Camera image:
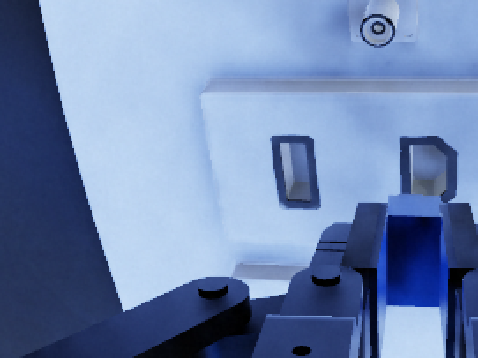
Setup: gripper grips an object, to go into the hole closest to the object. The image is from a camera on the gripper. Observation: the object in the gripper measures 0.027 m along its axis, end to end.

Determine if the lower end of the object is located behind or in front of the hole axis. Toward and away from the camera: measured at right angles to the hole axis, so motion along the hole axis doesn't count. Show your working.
Leading end at (412, 225), hole at (427, 174)
Gap along the axis ≈ 19.9 mm
Pushed straight in, it lands at (416, 182)
Its miss has a component of 8.9 px away from the viewer
Scale that way ≈ 3.05 px/mm
Offset = 8.9 / 3.05 = 2.9 mm
Final answer: Behind

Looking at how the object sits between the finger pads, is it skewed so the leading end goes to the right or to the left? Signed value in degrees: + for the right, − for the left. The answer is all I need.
0

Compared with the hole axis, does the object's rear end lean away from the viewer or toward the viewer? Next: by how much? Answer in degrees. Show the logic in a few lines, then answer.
If it were straight, the object would be seen about 37° from end-on
It's seen about 17° from end-on
Its rear end leans 37 - 17 = 20° toward the viewer, so its leading end points away from the viewer
Final answer: Toward, 20 degrees

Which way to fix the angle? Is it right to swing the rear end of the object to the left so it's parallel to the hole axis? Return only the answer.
Yes

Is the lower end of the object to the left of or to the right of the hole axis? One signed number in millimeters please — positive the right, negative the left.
-3.0
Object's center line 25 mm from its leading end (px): (413, 259)
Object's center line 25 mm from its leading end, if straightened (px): (407, 291)
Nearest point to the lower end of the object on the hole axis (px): (425, 217)
